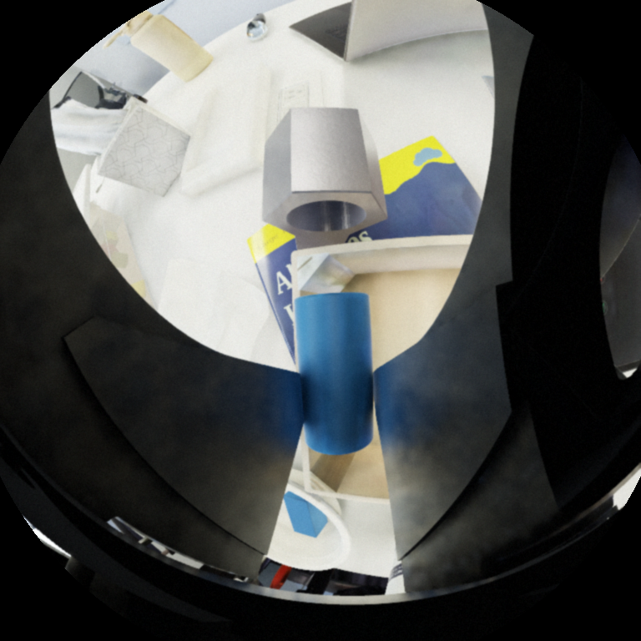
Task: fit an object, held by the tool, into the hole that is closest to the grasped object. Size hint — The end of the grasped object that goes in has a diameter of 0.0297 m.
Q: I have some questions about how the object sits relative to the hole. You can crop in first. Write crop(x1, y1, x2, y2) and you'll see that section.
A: crop(160, 120, 530, 490)
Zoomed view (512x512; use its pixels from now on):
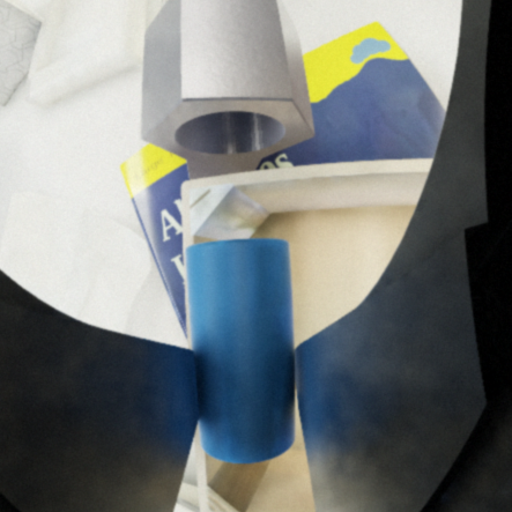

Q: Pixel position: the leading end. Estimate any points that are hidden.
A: [237, 243]

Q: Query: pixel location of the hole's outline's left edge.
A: [174, 140]

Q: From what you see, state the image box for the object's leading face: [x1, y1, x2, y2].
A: [184, 237, 289, 248]

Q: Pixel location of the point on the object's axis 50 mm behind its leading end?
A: [246, 412]

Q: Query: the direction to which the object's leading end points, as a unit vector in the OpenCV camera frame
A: [-0.06, -1.00, -0.02]

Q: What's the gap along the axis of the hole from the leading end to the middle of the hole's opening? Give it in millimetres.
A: 33.3 mm

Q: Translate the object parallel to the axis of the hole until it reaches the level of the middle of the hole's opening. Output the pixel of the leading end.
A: [230, 133]

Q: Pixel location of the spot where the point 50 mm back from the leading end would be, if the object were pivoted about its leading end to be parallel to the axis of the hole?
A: [244, 412]

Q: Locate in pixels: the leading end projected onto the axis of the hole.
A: [236, 244]

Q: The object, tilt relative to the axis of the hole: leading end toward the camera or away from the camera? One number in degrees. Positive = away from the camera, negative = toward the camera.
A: 0

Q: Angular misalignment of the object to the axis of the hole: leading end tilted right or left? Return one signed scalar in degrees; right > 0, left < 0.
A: -1
